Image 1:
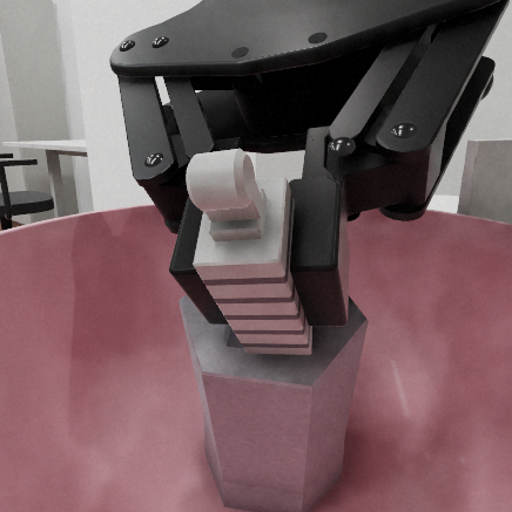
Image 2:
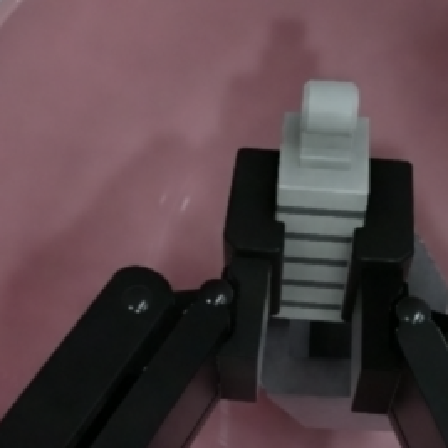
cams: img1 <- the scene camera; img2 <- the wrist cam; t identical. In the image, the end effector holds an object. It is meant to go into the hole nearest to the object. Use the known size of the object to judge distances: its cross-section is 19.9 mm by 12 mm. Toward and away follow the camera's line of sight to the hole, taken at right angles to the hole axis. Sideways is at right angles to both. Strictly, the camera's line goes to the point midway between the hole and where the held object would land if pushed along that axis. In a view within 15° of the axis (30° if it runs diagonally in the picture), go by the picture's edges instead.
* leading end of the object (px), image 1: [281, 303]
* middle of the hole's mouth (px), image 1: [269, 308]
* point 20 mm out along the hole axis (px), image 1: [267, 230]
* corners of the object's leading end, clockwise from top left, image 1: [256, 260], [314, 257], [311, 355], [246, 353]
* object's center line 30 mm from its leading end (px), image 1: [236, 210]
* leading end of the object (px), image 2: [311, 267]
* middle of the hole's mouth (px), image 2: [332, 293]
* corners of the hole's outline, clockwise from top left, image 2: [295, 230], [375, 231], [371, 359], [287, 356]
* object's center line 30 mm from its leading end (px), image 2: [325, 140]
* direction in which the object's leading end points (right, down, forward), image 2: [-0.02, 0.61, 0.80]
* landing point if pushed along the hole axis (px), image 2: [315, 275]
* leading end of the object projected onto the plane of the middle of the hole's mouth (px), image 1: [281, 320]

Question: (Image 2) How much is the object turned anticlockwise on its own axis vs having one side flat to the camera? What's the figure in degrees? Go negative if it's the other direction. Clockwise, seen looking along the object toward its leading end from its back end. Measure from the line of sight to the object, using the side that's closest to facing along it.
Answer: 3

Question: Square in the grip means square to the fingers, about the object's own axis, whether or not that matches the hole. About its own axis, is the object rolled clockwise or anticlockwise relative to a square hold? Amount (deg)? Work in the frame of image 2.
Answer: anticlockwise, 1°

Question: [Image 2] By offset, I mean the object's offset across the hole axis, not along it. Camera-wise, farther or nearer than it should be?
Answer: Farther

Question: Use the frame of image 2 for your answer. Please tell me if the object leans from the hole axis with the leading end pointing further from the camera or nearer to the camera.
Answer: nearer

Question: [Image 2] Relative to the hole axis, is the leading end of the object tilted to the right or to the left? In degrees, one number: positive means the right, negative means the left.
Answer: -17

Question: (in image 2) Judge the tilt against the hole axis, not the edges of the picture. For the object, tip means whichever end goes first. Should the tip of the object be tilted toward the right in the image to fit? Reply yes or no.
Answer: yes

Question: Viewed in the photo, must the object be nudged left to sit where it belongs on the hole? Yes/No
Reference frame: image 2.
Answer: No

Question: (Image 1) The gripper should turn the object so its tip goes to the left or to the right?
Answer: So the tip goes to the left.

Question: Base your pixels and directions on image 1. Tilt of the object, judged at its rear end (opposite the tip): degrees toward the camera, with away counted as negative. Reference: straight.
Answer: 18°

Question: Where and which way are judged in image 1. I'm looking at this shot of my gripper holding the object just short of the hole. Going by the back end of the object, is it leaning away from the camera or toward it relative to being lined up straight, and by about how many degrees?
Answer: Toward the camera, 18°
